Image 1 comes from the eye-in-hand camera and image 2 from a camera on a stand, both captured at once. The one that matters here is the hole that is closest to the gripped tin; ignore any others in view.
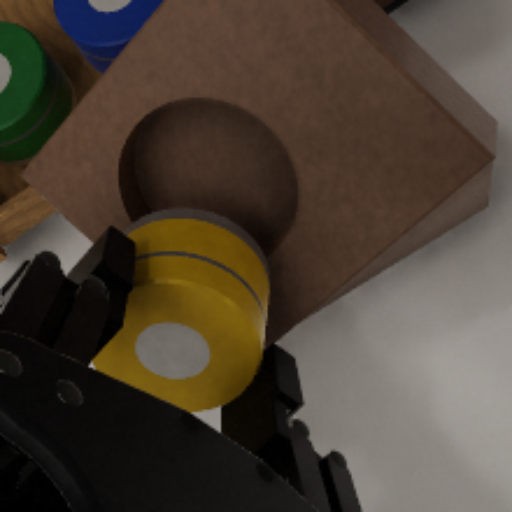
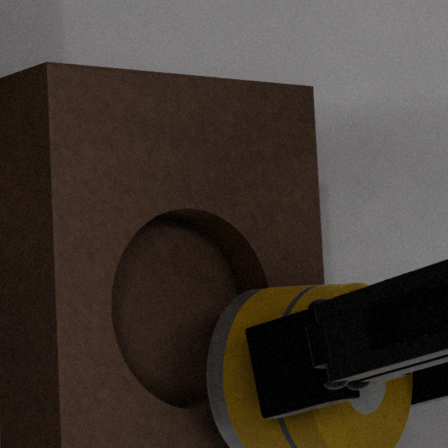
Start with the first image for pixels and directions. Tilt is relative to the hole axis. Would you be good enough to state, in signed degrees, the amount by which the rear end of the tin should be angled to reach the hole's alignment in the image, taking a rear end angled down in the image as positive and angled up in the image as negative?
-9°
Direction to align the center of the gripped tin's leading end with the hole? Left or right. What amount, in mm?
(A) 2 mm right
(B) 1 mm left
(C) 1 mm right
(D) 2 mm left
A
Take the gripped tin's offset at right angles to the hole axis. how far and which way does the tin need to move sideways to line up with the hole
2 mm right
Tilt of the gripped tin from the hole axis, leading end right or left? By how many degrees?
9 degrees left
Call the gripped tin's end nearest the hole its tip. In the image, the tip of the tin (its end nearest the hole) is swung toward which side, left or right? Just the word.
left
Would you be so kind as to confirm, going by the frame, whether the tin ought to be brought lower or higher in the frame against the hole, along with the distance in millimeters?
Higher, 19 mm
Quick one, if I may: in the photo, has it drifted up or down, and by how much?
Down, 19 mm
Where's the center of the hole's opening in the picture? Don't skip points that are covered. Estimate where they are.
(206, 188)
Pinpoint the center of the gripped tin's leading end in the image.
(189, 274)
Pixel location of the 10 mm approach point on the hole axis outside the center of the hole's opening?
(193, 205)
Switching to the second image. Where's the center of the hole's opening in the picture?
(194, 308)
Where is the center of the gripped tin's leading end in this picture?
(260, 375)
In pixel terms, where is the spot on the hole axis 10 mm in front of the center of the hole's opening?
(222, 305)
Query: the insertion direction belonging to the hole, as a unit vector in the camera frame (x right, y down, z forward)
[-0.58, 0.12, 0.81]
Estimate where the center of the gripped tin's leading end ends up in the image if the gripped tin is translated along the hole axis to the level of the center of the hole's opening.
(236, 376)
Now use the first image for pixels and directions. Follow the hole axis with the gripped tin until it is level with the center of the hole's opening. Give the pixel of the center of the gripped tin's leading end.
(199, 258)
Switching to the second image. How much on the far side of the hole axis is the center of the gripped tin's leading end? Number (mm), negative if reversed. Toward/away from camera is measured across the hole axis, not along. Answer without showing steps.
10
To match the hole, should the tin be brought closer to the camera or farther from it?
Closer
